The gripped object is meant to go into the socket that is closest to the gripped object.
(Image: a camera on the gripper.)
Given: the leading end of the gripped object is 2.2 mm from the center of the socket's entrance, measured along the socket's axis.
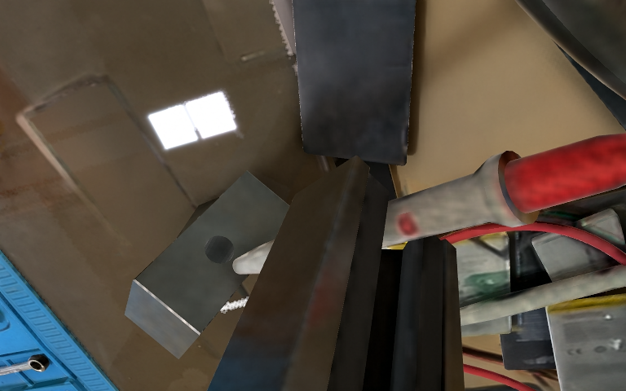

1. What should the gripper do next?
Tilt the gripped object's rear end 14.2° to the left and 10.0° toward the top of the picture, pivoting on its leading end. Shift the gripped object 8 mm to the left and 6 mm toward the top of the picture. Then push it straight in.

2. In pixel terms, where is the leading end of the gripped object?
(240, 265)

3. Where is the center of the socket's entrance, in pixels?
(219, 249)

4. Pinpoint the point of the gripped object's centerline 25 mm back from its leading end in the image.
(277, 255)

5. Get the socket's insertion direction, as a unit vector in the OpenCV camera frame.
[-0.40, 0.48, 0.78]

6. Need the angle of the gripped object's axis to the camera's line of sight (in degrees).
29.4

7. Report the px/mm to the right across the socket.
2.7

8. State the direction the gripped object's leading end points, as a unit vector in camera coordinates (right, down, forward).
[-0.61, 0.26, 0.75]

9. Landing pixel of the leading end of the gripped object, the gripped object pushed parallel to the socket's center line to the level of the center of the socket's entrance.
(238, 268)
